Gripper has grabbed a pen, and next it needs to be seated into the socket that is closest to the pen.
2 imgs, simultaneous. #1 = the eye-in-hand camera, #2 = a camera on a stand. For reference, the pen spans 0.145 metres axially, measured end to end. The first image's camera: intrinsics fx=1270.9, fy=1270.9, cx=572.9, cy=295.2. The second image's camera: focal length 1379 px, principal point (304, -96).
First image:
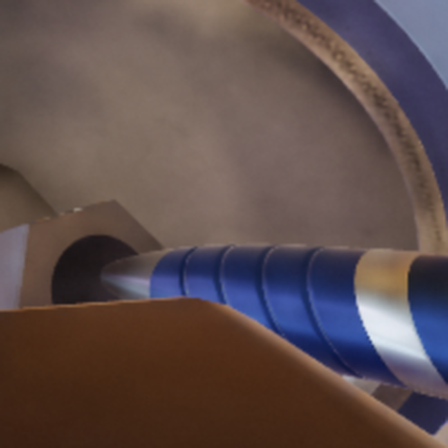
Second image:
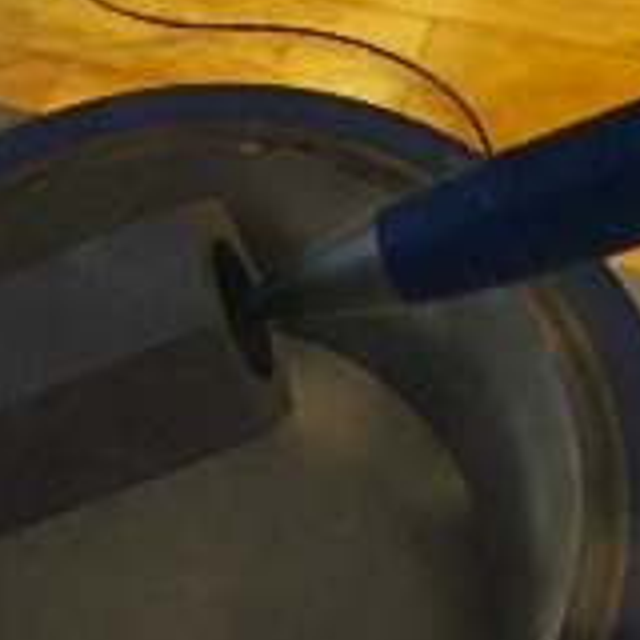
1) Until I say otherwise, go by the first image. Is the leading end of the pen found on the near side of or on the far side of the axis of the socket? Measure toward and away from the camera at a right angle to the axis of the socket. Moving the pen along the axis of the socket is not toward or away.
far side
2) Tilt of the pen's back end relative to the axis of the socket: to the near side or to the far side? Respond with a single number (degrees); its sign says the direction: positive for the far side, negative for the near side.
-4.7
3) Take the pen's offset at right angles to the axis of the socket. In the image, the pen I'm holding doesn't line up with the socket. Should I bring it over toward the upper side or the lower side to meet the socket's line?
lower
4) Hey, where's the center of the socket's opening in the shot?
(104, 294)
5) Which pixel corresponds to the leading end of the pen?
(111, 276)
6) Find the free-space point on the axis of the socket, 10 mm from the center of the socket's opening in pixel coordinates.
(158, 279)
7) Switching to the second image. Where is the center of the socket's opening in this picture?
(243, 308)
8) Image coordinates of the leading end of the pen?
(257, 304)
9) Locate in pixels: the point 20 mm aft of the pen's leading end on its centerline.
(465, 233)
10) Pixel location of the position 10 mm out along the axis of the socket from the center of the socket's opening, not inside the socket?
(352, 266)
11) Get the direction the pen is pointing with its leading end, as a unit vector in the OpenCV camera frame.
[-0.86, 0.39, 0.34]
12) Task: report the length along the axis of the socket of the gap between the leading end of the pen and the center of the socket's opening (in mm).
0.8
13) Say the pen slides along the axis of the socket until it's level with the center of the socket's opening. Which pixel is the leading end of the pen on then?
(249, 308)
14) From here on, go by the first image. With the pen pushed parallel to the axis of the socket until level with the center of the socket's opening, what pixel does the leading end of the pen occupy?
(107, 277)
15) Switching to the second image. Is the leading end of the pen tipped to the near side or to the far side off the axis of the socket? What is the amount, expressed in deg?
14.0° to the far side
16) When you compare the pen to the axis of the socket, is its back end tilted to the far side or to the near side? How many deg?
14.0° to the near side
